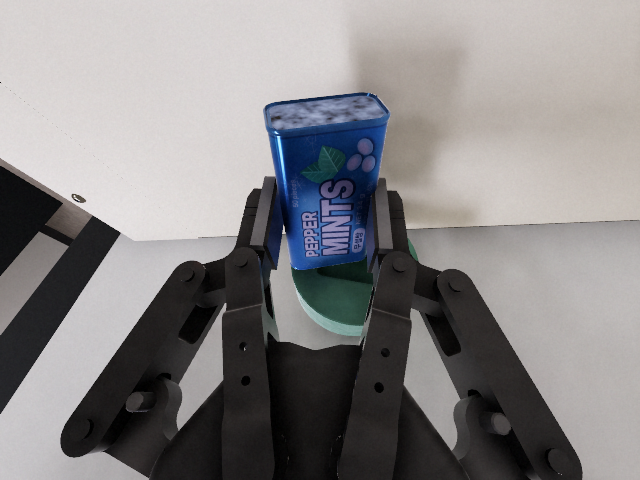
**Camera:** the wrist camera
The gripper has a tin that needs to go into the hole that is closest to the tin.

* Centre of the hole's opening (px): (354, 260)
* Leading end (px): (326, 249)
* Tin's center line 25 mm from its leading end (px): (327, 217)
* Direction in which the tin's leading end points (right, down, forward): [0.01, 0.65, 0.76]
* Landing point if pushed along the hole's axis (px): (326, 260)
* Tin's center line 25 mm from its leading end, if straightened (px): (326, 224)
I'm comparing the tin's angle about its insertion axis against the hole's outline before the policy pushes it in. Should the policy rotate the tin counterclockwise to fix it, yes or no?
No.
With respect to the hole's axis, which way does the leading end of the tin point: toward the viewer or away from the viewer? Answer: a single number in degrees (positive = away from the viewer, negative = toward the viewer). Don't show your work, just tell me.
-10
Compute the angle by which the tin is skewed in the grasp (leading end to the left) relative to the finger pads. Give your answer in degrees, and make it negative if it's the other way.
1
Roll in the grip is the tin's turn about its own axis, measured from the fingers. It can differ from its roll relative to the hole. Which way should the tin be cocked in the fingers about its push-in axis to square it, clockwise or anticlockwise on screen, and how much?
clockwise, 14°
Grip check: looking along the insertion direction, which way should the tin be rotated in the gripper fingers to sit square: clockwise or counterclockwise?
Clockwise
